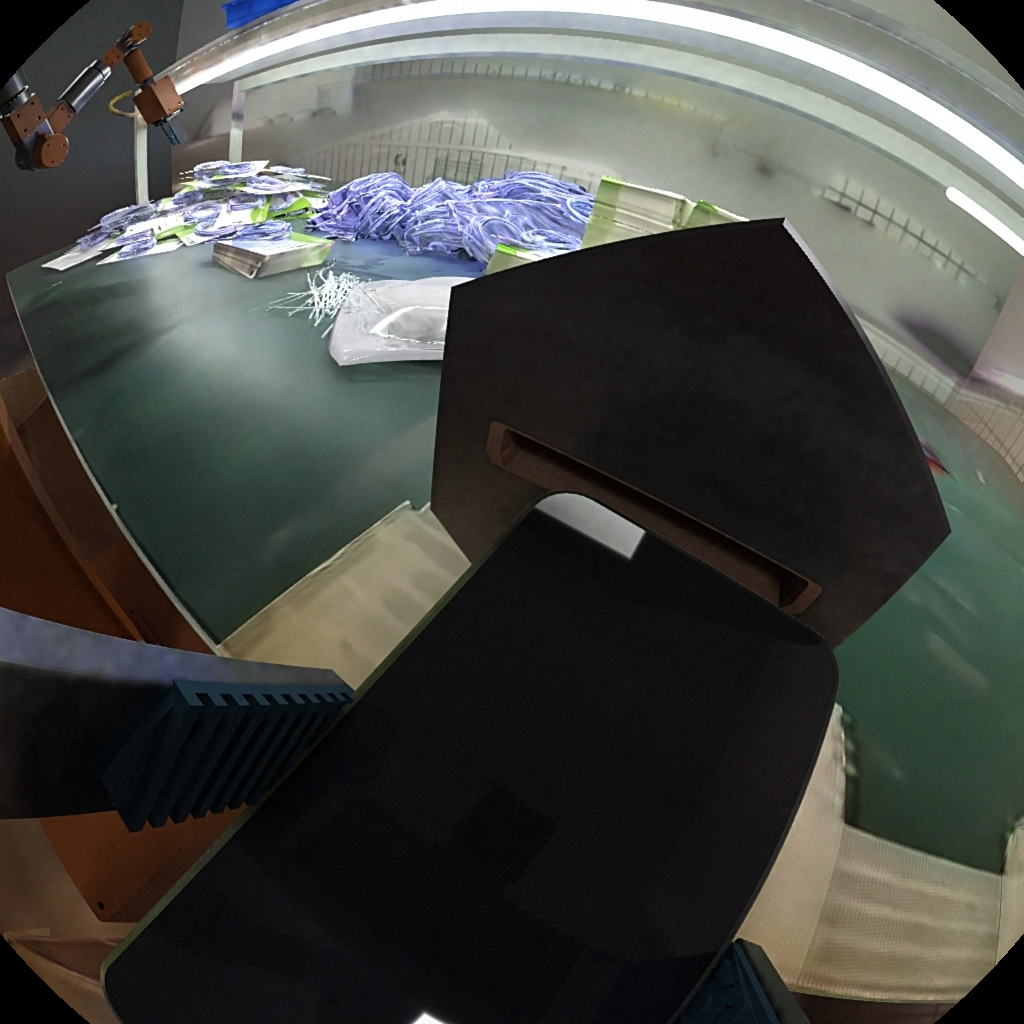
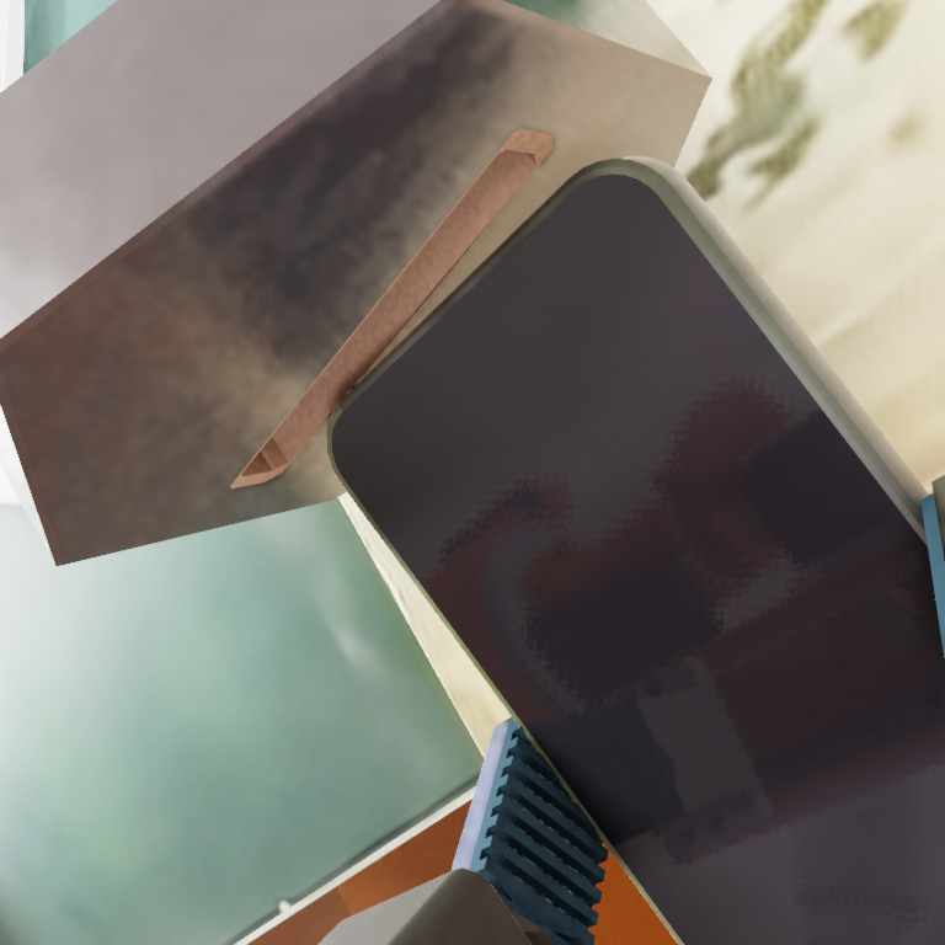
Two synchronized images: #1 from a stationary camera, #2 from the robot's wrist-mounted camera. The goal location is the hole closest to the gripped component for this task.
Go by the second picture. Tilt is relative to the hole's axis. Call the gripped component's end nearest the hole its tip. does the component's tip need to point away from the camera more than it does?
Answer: yes

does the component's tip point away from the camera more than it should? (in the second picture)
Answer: no

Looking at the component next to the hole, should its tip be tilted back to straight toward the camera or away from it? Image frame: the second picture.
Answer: Its tip should be tilted back away from the camera.

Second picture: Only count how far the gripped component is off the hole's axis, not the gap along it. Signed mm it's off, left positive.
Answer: -14.1 mm

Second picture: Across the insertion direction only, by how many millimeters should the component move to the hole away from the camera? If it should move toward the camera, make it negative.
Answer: +6.4 mm
